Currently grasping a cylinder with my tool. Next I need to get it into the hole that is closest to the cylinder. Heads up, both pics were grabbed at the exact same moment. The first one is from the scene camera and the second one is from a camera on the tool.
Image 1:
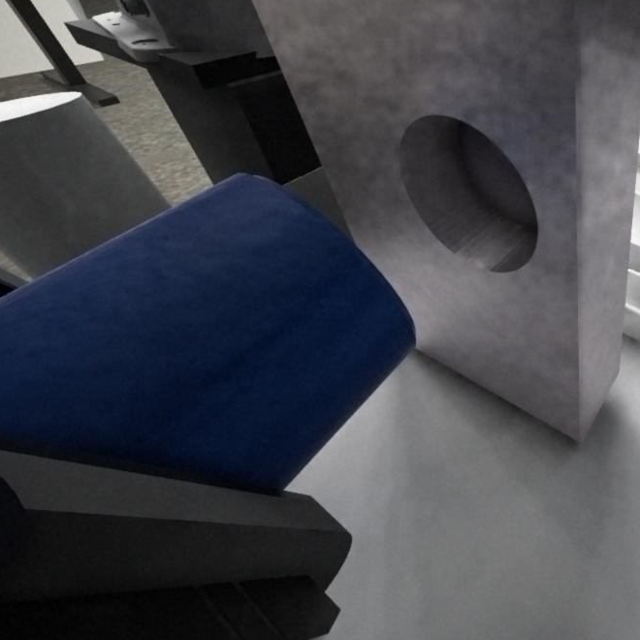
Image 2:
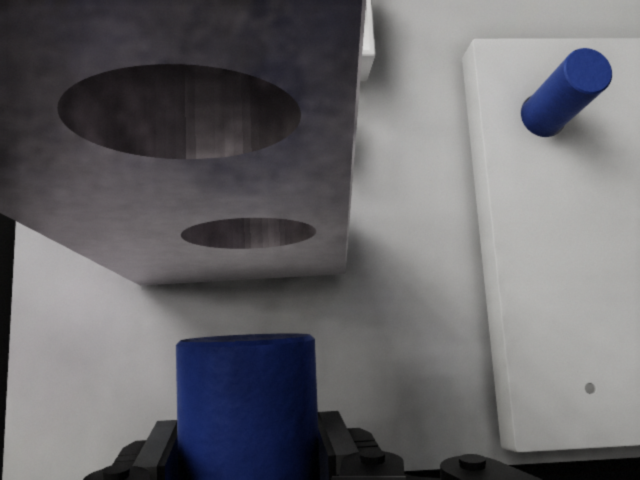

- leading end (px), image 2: [245, 337]
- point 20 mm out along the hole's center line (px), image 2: [251, 314]
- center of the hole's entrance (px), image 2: [249, 234]
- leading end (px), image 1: [332, 267]

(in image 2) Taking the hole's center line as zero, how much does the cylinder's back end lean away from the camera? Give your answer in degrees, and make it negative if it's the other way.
7

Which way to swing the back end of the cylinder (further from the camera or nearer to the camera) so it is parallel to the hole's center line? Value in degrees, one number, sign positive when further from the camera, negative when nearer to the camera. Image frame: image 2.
-7

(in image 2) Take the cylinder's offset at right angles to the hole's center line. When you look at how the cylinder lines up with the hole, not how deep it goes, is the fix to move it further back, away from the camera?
Yes

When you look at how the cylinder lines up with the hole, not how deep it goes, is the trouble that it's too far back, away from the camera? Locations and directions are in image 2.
No
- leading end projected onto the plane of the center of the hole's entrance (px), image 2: [242, 232]
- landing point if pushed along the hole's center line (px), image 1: [456, 186]

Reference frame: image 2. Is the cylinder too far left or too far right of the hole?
left

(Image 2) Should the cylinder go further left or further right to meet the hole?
right
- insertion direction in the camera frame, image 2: [-0.05, -0.98, 0.22]
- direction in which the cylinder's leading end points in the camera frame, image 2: [-0.04, -1.00, 0.09]
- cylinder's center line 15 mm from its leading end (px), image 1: [225, 351]
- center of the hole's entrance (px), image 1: [464, 201]
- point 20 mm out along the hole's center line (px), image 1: [377, 262]
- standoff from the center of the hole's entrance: 25.7 mm
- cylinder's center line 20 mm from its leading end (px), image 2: [248, 423]

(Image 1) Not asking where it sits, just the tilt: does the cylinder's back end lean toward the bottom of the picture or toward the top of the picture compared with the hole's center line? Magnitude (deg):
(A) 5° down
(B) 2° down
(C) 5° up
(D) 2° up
A

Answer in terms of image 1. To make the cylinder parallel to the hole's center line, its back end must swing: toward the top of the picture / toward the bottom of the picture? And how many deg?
up, 5°
